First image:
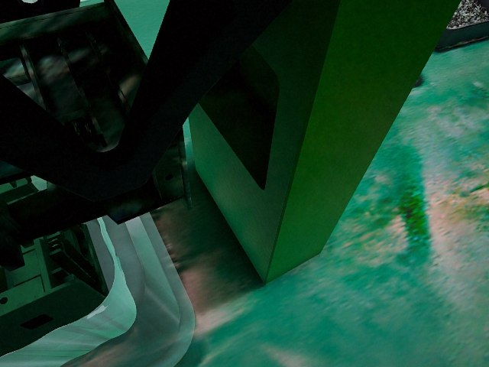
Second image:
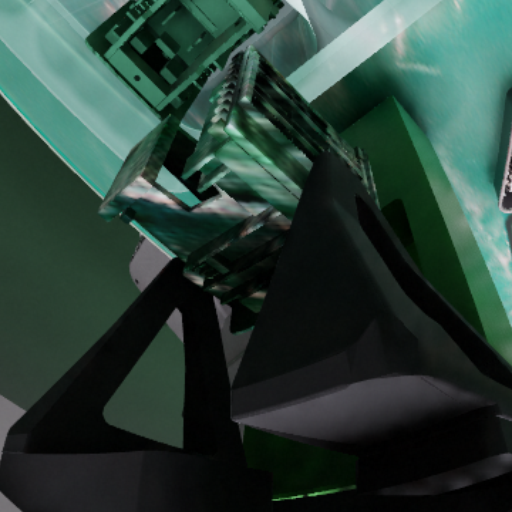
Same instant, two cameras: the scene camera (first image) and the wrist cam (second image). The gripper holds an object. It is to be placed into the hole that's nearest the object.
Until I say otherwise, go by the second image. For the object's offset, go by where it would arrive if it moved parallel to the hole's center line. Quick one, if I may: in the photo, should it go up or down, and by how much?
Down, 5.1 mm
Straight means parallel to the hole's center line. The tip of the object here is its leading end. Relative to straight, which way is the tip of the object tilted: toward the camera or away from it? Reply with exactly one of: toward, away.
away
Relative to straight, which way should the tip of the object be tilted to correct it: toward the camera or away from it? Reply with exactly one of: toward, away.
toward
